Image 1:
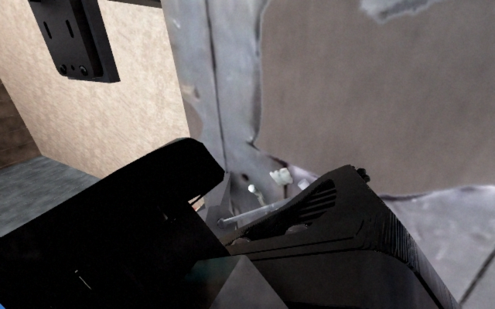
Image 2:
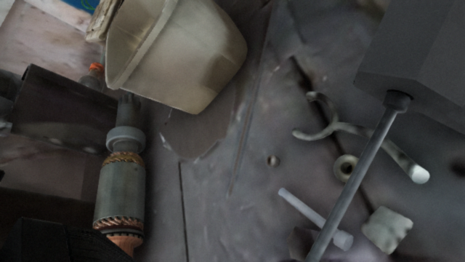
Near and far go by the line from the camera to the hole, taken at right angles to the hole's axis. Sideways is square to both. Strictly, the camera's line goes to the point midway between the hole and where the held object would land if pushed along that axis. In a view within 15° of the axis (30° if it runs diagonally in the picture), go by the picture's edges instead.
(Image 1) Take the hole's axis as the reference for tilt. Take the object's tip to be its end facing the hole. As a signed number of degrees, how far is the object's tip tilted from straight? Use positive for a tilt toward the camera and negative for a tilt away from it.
-6°
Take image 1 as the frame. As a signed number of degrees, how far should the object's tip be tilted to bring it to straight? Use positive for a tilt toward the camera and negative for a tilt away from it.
+6°
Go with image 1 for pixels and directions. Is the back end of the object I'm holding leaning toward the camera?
Yes.
